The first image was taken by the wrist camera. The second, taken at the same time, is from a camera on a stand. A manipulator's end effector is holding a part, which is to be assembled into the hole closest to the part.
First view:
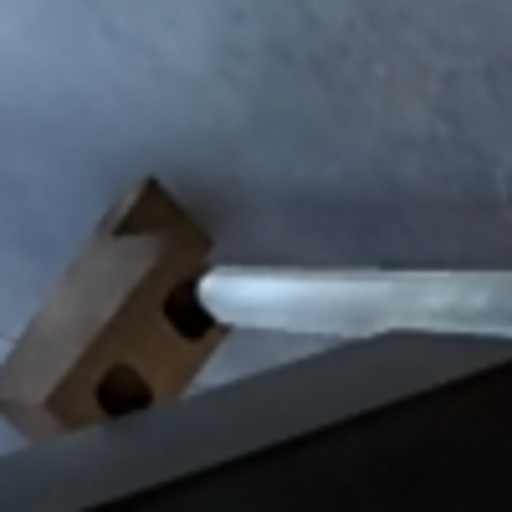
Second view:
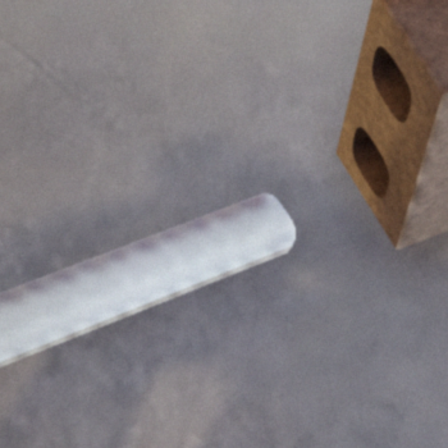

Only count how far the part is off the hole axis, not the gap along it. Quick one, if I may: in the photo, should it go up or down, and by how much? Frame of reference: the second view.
Up, 4.2 mm
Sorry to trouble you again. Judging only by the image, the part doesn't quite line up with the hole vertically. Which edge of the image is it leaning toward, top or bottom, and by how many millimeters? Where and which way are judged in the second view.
Bottom, 4.2 mm
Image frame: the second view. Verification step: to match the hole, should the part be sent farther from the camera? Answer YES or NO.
YES
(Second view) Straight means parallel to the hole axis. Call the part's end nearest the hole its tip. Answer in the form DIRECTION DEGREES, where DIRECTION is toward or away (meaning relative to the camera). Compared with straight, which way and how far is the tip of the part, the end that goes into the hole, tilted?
away 7
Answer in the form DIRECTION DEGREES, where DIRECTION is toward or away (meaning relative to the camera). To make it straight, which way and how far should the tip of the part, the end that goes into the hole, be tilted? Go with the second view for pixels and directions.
toward 7
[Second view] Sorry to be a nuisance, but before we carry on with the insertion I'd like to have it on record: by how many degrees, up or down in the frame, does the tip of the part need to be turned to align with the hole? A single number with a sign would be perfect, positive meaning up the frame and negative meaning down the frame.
-2°
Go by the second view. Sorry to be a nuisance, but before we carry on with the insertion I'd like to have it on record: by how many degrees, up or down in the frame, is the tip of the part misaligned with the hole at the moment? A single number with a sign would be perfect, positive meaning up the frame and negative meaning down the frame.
+2°
